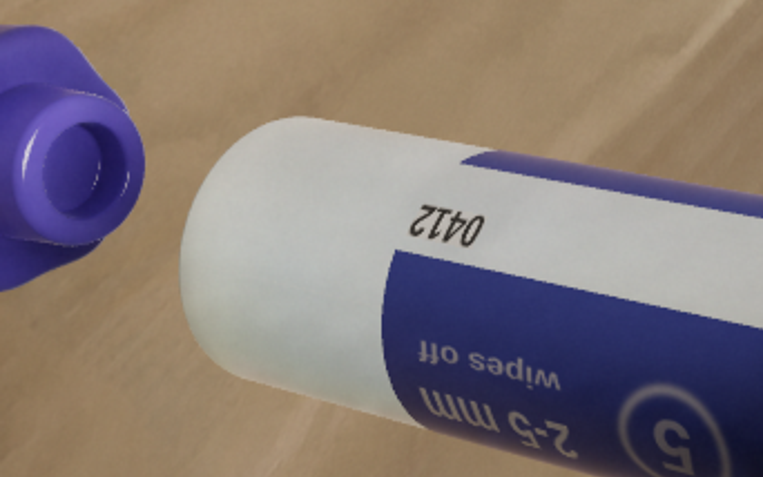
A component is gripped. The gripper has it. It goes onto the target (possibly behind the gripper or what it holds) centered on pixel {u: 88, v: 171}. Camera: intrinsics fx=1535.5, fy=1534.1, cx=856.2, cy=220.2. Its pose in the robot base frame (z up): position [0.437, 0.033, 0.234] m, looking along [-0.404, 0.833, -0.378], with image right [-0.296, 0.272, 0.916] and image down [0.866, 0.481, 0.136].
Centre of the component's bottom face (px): (286, 248)
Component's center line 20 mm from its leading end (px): (532, 303)
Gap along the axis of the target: 18.8 mm
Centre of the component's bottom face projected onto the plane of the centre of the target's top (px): (79, 210)
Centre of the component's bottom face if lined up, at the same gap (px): (295, 206)
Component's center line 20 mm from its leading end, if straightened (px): (542, 296)

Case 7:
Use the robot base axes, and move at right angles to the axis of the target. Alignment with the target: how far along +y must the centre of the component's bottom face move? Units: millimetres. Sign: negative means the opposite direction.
-1.0

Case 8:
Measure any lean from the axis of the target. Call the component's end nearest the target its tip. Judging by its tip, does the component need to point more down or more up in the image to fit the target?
down

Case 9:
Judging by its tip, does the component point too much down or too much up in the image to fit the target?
up

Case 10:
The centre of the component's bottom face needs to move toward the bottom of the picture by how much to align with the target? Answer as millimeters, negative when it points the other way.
-2.8

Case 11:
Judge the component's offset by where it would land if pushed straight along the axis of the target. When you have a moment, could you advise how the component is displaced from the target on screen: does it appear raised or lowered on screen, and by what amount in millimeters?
Lowered, 2.8 mm

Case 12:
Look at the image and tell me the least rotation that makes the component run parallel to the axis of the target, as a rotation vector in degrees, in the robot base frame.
[-2, -2, 0]

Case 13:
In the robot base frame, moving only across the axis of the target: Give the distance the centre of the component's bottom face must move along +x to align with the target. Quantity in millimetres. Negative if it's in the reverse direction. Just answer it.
-2.6

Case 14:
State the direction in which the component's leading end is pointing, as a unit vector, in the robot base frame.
[-0.04, 0.03, -1.00]

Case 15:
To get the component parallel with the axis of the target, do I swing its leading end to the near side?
Yes

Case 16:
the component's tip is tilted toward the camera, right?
no
